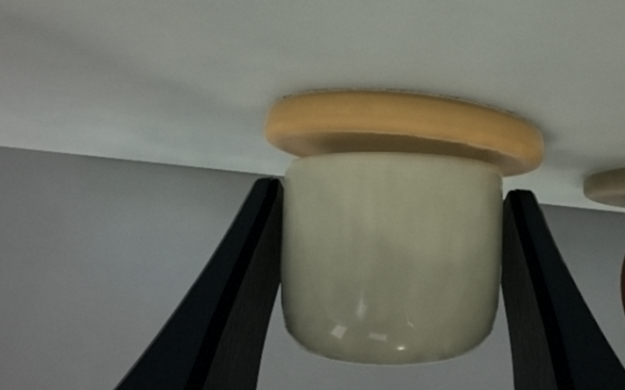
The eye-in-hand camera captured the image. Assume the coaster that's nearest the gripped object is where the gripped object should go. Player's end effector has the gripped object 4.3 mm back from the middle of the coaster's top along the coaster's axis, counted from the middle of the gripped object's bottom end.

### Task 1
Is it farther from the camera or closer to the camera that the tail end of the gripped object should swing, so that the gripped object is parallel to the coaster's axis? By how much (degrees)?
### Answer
0°

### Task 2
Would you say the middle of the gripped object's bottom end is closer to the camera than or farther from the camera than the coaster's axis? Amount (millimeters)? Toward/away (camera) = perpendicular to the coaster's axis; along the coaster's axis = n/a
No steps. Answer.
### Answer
closer, 3 mm

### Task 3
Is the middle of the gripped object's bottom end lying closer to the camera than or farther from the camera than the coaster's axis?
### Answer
closer

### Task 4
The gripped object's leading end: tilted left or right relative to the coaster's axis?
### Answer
left

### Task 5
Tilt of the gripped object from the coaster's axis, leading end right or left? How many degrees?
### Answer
left, 4°

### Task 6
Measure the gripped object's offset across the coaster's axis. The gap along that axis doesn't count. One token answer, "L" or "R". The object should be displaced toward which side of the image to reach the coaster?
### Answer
R

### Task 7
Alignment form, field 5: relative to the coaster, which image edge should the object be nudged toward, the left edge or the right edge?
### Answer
Right edge
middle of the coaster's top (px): (402, 155)
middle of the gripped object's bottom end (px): (395, 169)
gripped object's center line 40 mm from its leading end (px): (388, 339)
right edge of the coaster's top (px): (536, 169)
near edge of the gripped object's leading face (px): (396, 151)
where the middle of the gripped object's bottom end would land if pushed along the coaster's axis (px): (397, 153)
